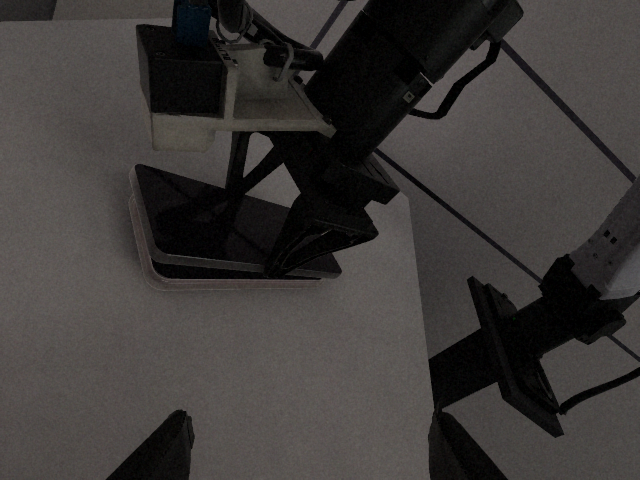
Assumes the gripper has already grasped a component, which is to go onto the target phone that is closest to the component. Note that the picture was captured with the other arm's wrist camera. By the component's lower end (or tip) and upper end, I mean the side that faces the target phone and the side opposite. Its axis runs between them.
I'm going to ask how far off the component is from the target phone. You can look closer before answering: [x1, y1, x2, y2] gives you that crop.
[80, 100, 390, 410]
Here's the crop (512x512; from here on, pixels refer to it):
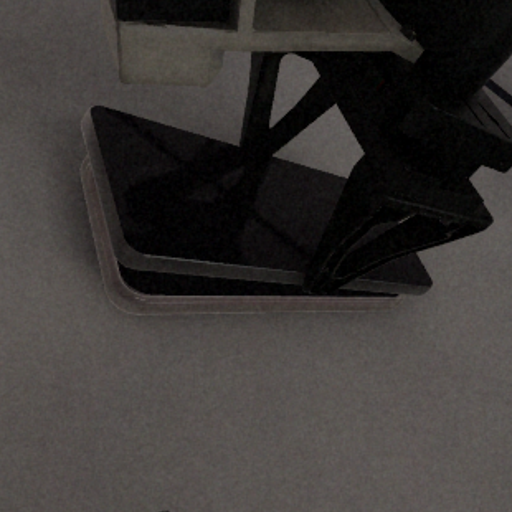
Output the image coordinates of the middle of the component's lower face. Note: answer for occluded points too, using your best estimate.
(280, 222)
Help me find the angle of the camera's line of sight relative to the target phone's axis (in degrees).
52 deg
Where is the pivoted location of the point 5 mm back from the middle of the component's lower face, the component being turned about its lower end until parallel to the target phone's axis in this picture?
(286, 215)
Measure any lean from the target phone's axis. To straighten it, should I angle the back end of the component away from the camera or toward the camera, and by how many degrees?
Toward the camera, 5 degrees
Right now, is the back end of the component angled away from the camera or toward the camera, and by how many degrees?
Away from the camera, 5 degrees
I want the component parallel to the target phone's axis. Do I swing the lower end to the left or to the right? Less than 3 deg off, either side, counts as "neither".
neither
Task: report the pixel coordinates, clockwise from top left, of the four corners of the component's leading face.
(76, 116), (369, 196), (426, 297), (115, 270)
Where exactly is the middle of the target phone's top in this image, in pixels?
(269, 233)
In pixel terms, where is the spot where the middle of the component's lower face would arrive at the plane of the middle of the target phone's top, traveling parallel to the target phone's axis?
(270, 233)
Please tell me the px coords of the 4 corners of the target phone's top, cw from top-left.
(88, 147), (356, 195), (408, 298), (123, 297)
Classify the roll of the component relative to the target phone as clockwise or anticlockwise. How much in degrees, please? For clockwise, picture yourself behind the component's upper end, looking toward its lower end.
0 deg
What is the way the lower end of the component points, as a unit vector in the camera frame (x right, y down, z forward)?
[-0.64, 0.64, 0.42]
